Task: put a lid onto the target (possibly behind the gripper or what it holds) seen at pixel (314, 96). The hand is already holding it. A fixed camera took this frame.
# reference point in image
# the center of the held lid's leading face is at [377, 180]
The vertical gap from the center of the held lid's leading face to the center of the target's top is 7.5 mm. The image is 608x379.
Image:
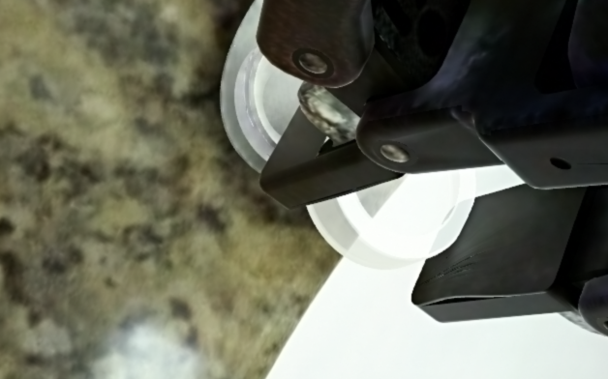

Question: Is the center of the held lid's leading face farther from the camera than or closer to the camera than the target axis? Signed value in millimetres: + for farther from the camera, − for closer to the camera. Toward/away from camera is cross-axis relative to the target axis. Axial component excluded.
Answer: +1.8

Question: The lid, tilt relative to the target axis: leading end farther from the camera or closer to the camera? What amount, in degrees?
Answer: closer, 1°

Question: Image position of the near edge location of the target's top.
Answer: [253, 116]

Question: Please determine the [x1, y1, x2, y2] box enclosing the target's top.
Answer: [249, 26, 377, 169]

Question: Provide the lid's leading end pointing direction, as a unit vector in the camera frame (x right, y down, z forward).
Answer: [-0.40, 0.20, 0.90]

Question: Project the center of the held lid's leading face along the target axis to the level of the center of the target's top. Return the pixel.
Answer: [355, 186]
